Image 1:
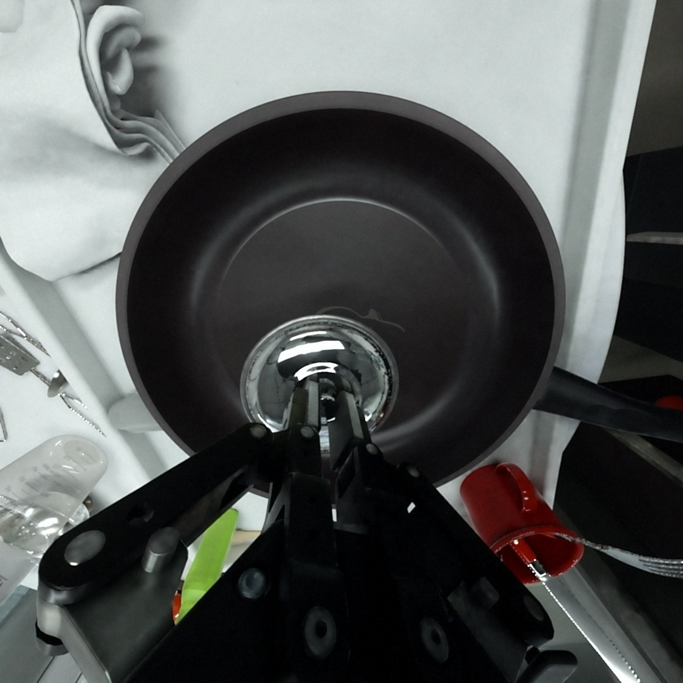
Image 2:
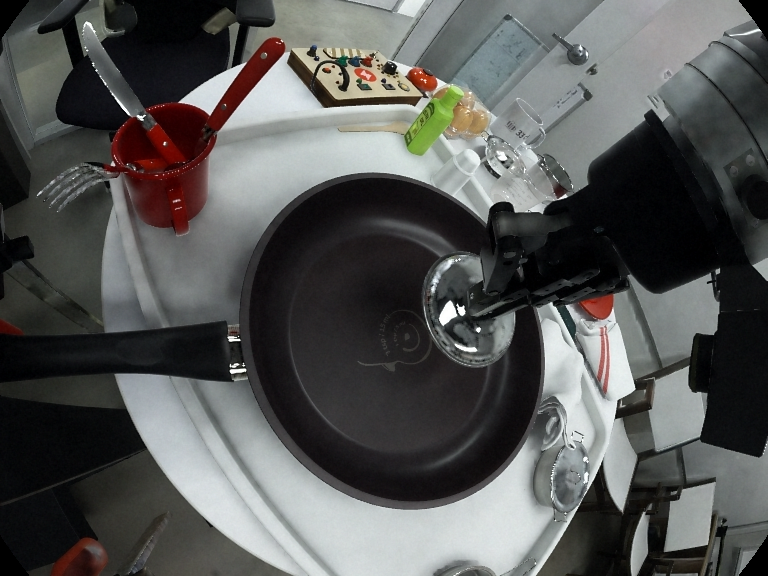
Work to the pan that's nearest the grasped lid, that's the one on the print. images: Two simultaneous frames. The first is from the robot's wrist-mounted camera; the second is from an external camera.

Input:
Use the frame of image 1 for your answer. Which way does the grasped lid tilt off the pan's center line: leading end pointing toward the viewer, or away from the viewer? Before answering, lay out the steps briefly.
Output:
If it were straight, the grasped lid would be seen about 34° from end-on
It's seen about 30° from end-on
Its back end leans 34 - 30 = 4° toward the viewer, so its leading end points away from the viewer
So: away
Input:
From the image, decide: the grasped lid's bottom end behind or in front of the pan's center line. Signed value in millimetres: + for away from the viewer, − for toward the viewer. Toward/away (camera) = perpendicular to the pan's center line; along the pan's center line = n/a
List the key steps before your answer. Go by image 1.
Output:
Image 1: leading end at (322, 389), pan at (343, 366)
Image 2: leading end at (472, 308), pan at (433, 321)
Let g be the gap along the axis, d the offset away from image 1's camera, and s the offset to the right in image 1
s ≈ -14.1 mm
In image 1 it looks 13.5 mm out along the axis: 0.49 g + 0.87 d + 0.06 s = 13.5
In image 2 it looks 32.8 mm out along the axis: 0.63 g + 0.07 d - 0.77 s = 32.8
Solving: g = 35.2 mm, d = -3.3 mm
So: -3.3
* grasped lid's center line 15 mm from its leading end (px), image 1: (323, 403)
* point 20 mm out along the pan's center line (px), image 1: (344, 381)
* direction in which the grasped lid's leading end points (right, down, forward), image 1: [-0.12, -0.33, 0.93]
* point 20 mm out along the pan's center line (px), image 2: (447, 314)
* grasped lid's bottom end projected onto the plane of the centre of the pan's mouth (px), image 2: (446, 320)
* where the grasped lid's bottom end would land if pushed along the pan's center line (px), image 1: (324, 362)
